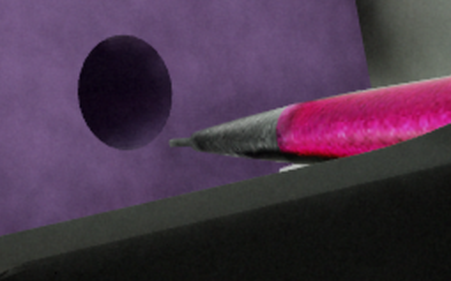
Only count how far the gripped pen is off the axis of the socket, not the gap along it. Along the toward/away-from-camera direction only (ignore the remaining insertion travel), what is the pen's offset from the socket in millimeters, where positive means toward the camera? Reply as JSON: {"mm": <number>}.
{"mm": -5.6}

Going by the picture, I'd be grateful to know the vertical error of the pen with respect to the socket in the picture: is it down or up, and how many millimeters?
Down, 6.3 mm

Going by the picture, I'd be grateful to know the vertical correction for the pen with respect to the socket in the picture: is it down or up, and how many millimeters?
Up, 6.3 mm
